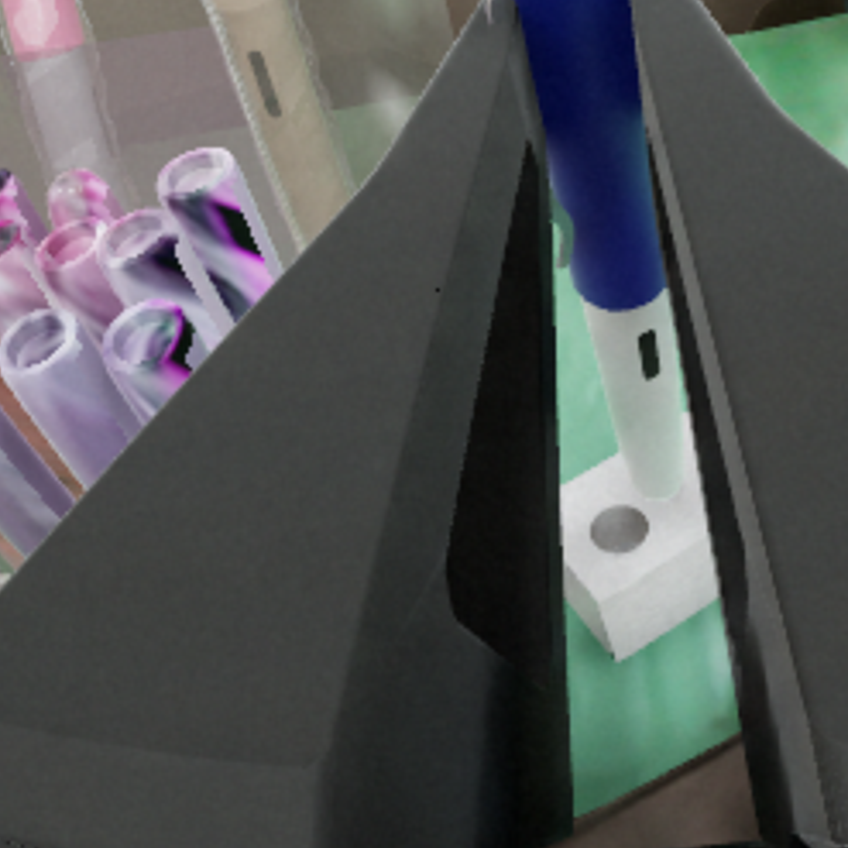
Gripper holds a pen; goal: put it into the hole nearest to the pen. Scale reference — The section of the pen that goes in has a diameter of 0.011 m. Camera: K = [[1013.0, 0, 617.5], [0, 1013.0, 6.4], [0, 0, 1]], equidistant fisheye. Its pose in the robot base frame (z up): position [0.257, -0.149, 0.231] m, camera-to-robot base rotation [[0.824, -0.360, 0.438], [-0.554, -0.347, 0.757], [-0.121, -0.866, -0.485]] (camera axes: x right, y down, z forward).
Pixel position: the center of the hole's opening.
(619, 529)

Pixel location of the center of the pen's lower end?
(658, 482)

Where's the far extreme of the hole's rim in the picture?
(614, 505)

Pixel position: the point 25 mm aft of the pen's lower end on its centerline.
(649, 433)

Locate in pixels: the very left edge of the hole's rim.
(589, 534)

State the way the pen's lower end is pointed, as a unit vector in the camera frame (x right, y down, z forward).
[0.09, 0.73, 0.68]

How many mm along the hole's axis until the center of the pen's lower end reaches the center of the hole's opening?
16.9 mm

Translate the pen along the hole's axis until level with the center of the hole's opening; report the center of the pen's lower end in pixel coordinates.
(665, 525)

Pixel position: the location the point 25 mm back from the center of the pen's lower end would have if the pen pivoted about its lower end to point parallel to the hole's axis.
(644, 405)

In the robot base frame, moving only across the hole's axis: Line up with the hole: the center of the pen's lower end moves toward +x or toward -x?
-x

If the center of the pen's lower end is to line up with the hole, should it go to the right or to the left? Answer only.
left

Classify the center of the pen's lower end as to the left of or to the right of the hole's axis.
right

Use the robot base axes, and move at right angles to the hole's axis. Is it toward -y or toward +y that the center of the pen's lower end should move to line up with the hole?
+y

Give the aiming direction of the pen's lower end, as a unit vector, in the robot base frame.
[0.11, 0.21, -0.97]

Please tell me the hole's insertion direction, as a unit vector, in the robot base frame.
[0.00, 0.00, -1.00]

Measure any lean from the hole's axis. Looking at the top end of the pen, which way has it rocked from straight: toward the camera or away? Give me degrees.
Toward the camera, 14°

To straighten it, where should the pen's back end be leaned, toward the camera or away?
It should be leaned away from the camera.
